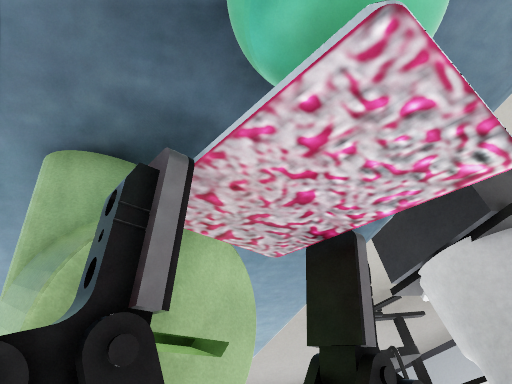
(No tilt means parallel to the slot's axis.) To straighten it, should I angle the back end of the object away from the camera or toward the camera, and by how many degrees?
Away from the camera, 8 degrees

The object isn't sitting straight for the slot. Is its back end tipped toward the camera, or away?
Toward

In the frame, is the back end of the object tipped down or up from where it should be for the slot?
up

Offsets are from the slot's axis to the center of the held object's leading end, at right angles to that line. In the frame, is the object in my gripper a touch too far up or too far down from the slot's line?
up

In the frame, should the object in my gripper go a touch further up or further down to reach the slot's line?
down

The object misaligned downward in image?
No
